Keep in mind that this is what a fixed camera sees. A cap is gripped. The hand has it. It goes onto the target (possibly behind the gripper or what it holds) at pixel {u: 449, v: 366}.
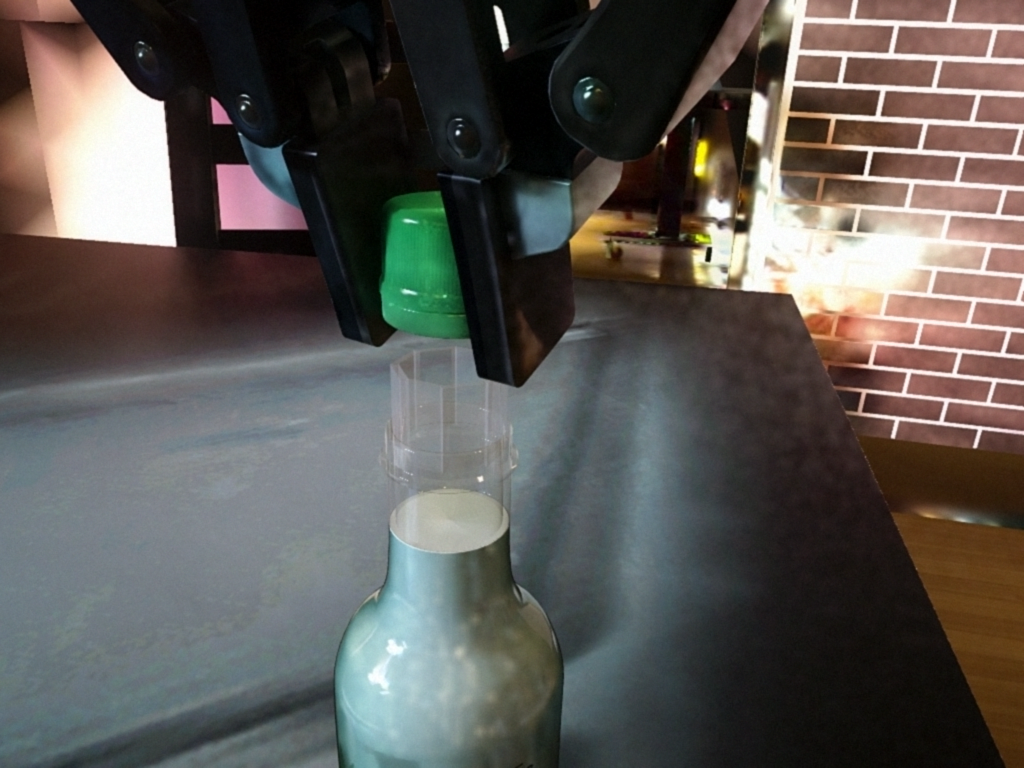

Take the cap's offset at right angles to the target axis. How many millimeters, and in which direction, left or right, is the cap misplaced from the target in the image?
1.1 mm, right

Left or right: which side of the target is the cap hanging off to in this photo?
right

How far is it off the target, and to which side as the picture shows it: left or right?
1.1 mm to the right

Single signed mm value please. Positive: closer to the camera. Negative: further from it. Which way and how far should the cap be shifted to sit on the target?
1.7
